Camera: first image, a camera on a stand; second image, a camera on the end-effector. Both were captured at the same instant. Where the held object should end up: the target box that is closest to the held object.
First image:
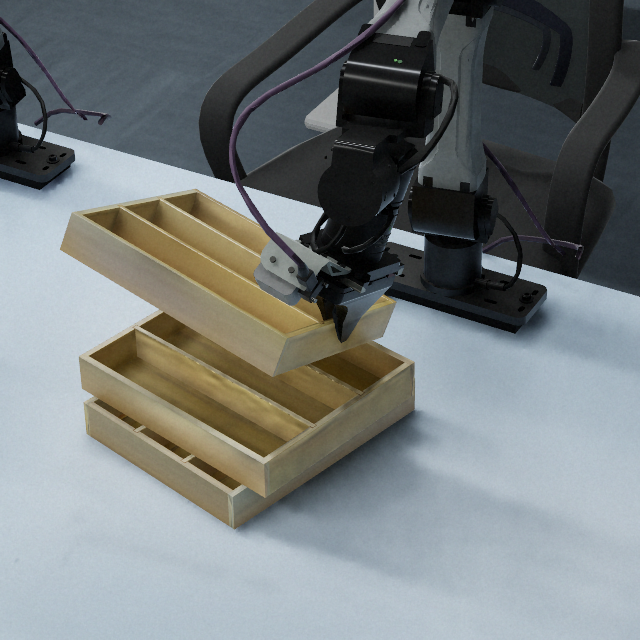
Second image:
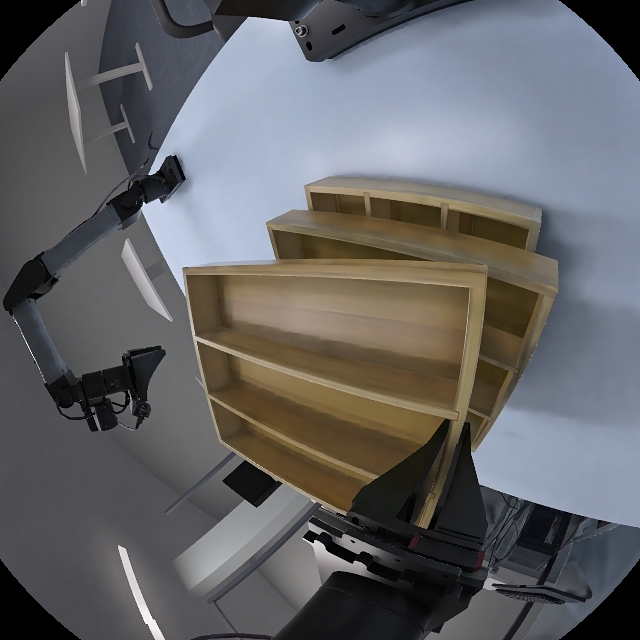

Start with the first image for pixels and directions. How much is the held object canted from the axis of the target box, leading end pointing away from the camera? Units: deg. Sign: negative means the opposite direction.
-11
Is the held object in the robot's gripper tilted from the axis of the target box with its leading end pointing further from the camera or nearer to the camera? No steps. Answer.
nearer
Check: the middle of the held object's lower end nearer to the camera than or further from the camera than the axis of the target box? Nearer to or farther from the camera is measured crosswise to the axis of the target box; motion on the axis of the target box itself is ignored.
further
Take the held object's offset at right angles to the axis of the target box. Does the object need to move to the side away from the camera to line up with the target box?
No
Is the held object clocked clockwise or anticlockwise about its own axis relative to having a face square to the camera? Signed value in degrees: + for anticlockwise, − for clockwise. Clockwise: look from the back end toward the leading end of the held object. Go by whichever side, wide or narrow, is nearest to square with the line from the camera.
-27
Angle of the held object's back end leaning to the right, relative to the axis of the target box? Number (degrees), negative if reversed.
21
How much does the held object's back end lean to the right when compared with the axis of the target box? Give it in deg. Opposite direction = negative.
21
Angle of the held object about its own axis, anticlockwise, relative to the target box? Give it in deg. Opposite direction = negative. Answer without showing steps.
9
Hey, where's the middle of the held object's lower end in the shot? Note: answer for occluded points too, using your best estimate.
[224, 294]
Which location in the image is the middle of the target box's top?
[246, 359]
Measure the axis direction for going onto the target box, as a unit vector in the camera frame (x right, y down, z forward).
[0.01, 0.82, 0.57]
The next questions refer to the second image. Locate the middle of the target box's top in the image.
[380, 345]
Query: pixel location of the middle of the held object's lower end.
[314, 384]
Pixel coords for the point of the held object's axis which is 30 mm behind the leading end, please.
[292, 400]
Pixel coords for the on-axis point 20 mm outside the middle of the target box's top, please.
[368, 358]
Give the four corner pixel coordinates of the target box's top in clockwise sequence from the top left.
[264, 222], [559, 288], [474, 453], [306, 364]
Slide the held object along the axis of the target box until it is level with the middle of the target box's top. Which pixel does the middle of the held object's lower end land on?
[360, 338]
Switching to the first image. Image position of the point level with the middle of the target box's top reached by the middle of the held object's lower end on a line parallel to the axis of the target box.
[227, 351]
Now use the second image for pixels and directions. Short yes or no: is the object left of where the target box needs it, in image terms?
Yes
